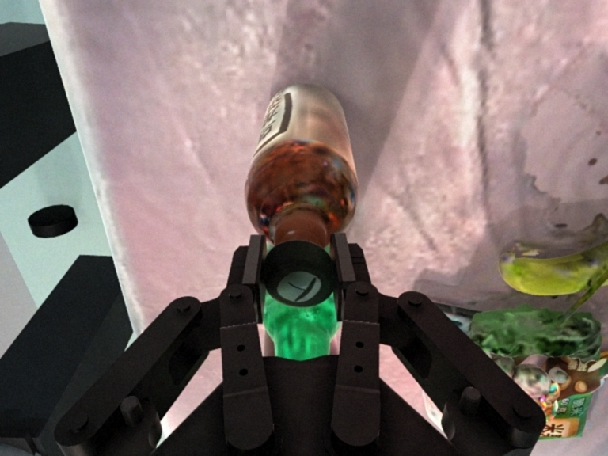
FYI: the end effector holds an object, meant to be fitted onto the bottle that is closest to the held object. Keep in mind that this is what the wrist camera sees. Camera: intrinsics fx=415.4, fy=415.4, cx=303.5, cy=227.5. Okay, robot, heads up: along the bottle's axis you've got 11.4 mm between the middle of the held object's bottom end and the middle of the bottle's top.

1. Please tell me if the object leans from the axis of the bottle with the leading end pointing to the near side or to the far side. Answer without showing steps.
Near side

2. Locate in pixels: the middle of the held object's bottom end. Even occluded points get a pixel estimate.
[298, 261]

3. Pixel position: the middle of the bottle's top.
[299, 247]

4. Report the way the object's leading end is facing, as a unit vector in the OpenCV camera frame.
[-0.02, -0.64, 0.77]

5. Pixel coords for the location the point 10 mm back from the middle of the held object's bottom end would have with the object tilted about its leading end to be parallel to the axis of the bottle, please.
[298, 275]

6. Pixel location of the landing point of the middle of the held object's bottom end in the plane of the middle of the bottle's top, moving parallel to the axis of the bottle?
[298, 247]

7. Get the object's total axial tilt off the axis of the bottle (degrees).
7 deg
